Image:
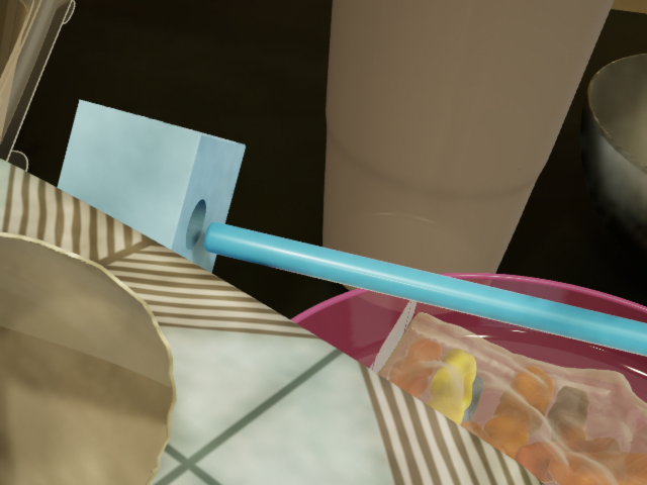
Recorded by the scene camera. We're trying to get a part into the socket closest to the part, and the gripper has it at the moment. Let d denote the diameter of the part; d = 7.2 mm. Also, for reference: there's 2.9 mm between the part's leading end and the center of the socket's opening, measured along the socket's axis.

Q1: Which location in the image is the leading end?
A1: (207, 235)

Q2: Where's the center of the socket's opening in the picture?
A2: (196, 224)

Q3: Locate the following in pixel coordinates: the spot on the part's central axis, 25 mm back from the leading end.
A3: (311, 260)

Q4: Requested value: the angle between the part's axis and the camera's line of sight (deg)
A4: 79°

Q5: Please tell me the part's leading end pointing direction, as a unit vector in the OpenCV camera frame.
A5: [-0.97, -0.23, 0.08]

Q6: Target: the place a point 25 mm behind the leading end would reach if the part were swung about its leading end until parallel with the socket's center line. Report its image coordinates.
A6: (309, 265)

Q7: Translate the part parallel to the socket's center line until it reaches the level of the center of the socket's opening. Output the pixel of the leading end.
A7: (195, 232)

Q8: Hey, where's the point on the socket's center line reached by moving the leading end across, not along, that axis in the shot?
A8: (207, 228)

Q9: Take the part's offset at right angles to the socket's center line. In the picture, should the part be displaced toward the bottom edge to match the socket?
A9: No

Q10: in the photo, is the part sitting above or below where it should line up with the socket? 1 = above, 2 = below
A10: 2

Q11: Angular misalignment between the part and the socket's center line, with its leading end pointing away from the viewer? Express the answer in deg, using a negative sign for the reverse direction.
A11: -4

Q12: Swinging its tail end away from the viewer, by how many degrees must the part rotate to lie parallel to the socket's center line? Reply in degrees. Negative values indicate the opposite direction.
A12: -4

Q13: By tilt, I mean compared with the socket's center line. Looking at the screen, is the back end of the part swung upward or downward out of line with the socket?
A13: upward

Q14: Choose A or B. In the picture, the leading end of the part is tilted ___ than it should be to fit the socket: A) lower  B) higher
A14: A

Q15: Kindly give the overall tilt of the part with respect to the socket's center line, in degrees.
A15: 5°
